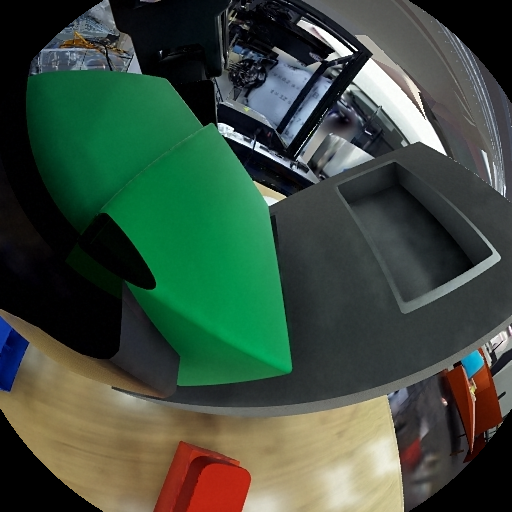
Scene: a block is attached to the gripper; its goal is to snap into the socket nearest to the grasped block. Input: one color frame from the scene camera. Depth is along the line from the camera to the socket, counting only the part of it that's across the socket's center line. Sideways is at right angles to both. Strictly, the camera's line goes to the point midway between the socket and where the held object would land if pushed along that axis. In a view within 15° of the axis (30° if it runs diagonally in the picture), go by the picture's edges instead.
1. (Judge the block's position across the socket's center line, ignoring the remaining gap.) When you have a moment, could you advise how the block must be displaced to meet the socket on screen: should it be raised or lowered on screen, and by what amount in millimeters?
Raised, 3.3 mm
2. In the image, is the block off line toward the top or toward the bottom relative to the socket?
Toward the bottom
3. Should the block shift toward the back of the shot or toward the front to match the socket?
Toward the back
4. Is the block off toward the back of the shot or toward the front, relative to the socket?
Toward the front
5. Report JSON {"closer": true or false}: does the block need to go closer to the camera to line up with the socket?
{"closer": false}
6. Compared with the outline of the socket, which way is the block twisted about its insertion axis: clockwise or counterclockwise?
It's twisted counterclockwise.
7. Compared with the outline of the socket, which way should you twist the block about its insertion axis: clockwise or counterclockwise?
Twist it clockwise.
